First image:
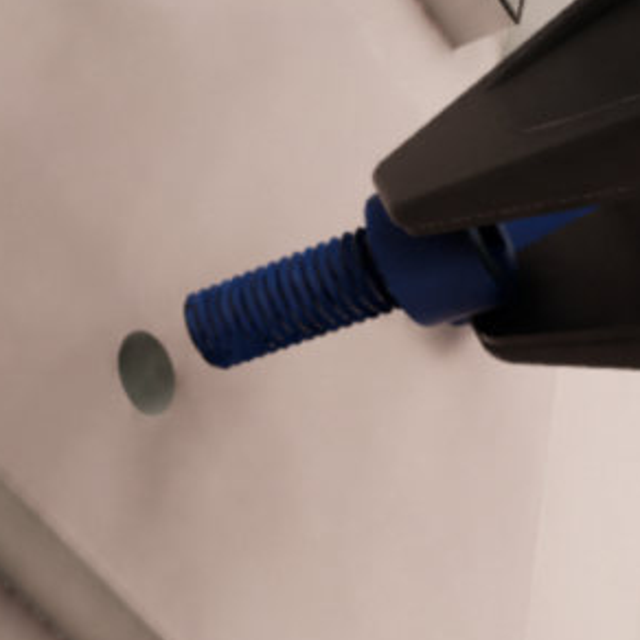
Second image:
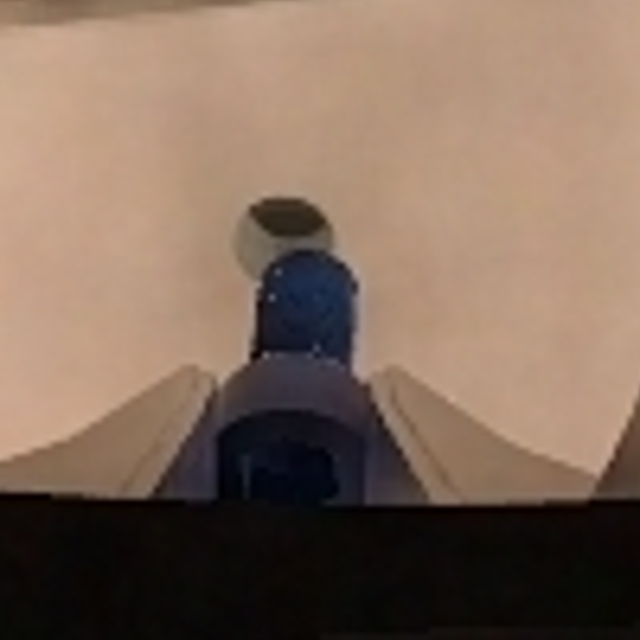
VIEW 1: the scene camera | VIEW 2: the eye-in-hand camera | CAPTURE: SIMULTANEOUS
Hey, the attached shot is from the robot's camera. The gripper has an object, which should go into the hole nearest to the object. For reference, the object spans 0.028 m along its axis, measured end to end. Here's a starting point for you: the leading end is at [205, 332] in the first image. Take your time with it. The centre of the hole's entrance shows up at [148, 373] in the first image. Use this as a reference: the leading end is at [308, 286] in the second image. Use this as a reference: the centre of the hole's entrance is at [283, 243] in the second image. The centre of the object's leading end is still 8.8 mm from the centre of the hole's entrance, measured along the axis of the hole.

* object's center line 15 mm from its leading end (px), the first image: [345, 282]
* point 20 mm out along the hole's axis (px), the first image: [313, 333]
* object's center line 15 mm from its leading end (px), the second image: [298, 380]
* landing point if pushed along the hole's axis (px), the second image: [312, 252]
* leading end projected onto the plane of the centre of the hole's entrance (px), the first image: [138, 349]
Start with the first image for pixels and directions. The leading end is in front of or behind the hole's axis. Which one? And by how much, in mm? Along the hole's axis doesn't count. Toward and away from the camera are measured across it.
0.6 mm in front
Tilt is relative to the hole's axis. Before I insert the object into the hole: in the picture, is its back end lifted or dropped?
Lifted
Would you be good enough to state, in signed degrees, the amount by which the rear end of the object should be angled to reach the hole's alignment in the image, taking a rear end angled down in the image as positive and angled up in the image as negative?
+4.8°
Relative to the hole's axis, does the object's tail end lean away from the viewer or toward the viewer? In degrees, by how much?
9.4 degrees away
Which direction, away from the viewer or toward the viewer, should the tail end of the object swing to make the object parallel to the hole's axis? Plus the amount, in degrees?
9.4 degrees toward
